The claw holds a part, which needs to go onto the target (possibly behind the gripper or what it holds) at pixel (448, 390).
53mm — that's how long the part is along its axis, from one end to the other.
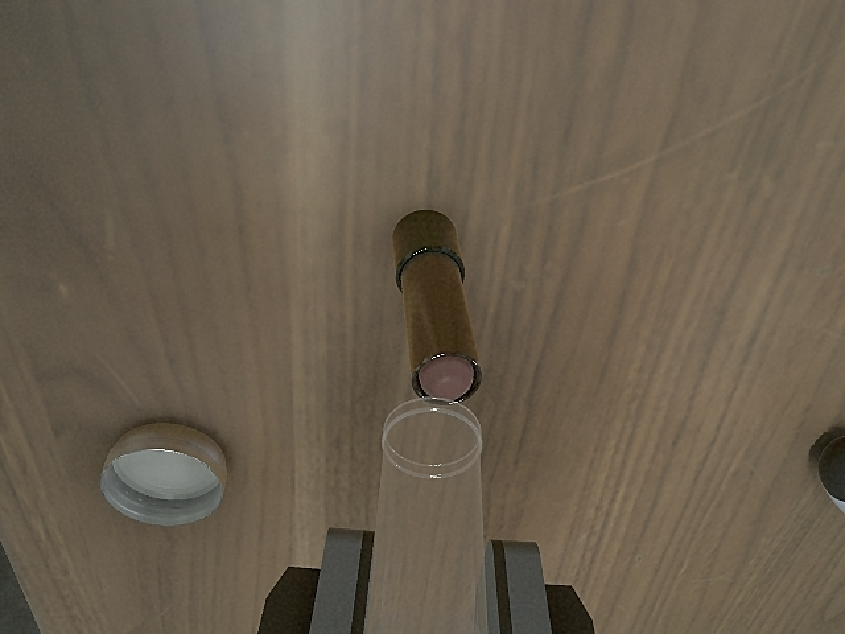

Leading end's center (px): x=432, y=432
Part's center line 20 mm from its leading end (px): x=429, y=522
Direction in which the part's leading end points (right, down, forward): [0.03, -0.59, 0.80]
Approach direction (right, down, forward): [-0.08, -0.60, 0.79]
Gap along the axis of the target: 15.4 mm
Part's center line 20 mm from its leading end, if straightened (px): x=443, y=523
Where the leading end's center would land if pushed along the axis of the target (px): x=425, y=376

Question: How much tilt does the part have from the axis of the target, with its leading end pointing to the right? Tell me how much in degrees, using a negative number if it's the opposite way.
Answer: 6

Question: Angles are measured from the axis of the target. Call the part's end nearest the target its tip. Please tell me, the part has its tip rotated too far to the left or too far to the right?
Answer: Too far to the right.

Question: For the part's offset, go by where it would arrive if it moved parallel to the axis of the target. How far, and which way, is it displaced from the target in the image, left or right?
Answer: 4.3 mm left

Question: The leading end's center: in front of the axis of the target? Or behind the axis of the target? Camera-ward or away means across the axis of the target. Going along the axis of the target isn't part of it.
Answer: In front

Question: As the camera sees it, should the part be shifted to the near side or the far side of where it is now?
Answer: the far side

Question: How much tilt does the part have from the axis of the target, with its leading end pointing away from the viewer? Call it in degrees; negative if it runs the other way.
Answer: 1
